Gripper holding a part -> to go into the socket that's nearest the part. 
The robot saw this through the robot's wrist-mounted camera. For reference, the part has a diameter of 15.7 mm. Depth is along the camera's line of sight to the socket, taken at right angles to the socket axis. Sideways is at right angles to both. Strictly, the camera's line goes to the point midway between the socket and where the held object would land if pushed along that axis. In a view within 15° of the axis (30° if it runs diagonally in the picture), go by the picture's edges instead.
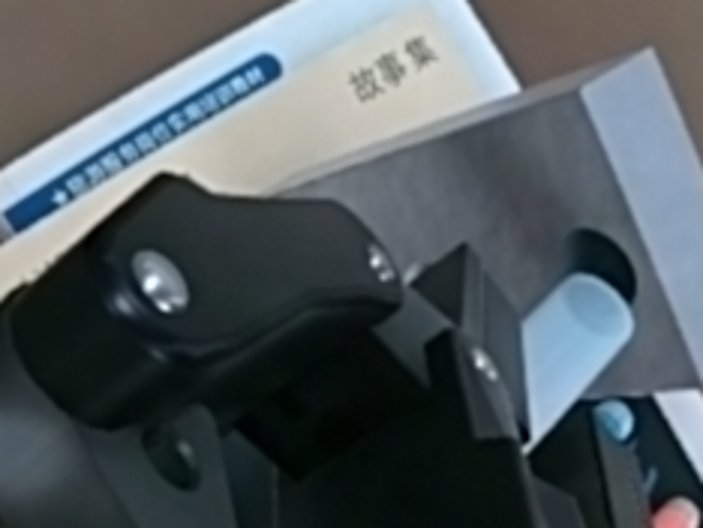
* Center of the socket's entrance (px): (595, 272)
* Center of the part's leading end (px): (596, 309)
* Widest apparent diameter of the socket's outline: 98 px
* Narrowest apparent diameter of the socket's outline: 70 px
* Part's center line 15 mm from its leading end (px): (547, 361)
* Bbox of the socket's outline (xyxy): [554, 228, 637, 316]
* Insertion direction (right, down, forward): [0.61, -0.50, 0.62]
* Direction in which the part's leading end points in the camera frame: [0.61, -0.62, 0.50]
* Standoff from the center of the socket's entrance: 2.0 mm
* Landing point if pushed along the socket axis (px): (602, 304)
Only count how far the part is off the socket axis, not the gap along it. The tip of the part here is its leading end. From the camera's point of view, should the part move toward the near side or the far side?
Toward the near side.
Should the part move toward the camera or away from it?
toward
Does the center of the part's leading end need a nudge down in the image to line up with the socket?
No
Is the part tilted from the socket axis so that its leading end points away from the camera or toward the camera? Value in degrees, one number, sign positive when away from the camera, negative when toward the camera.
-8
